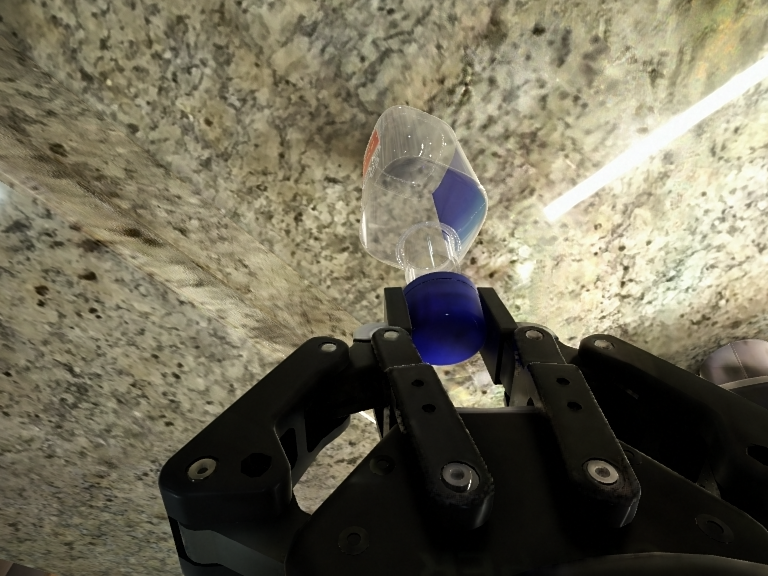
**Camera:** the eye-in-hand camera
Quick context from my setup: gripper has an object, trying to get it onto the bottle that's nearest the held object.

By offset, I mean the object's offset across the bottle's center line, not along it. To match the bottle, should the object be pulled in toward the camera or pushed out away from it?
Pushed out
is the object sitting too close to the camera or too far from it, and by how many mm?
too close to the camera, 5.5 mm
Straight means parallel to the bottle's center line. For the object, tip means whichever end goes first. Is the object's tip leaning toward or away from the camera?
It's leaning toward the camera.
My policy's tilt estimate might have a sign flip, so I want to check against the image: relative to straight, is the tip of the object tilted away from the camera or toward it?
The tip is tilted toward the camera.
